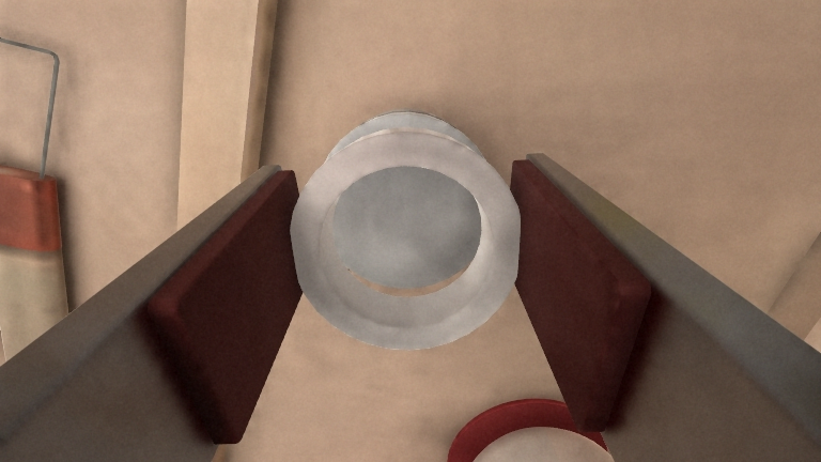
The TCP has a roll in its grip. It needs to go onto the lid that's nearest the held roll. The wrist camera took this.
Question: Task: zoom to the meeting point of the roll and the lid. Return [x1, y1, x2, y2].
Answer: [280, 50, 630, 400]
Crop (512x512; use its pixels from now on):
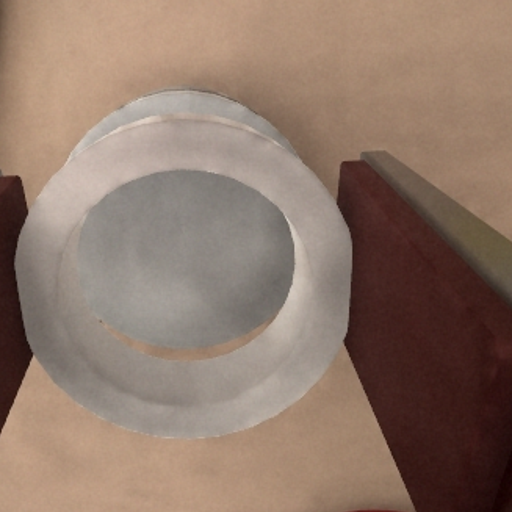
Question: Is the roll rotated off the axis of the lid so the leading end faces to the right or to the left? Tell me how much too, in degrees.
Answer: 0 degrees
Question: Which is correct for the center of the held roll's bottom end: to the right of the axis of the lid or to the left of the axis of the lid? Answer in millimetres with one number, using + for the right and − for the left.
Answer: 0.3
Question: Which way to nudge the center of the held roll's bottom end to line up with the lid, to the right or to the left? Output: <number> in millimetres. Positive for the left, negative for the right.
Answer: 0.3
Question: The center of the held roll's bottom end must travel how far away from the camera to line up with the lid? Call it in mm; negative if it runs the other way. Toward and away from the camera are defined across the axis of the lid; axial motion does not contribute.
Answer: -0.2
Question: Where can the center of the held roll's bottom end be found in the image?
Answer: (186, 264)
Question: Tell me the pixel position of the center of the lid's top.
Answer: (184, 233)
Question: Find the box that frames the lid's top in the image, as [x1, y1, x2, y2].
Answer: [50, 94, 316, 350]
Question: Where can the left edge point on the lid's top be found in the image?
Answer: (49, 232)
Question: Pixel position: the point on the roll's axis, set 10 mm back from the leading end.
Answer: (185, 289)
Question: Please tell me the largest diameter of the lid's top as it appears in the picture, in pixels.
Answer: 268 px
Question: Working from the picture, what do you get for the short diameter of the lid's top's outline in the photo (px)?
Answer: 254 px
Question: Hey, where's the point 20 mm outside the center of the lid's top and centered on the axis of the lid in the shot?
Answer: (183, 272)
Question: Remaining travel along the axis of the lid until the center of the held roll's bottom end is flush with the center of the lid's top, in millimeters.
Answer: 16.0 mm
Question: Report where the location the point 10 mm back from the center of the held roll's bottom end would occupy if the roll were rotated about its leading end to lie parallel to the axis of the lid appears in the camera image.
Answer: (185, 289)
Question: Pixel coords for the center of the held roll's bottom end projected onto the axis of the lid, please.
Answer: (184, 263)
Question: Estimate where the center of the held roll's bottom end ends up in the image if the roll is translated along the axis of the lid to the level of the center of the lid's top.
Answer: (186, 234)
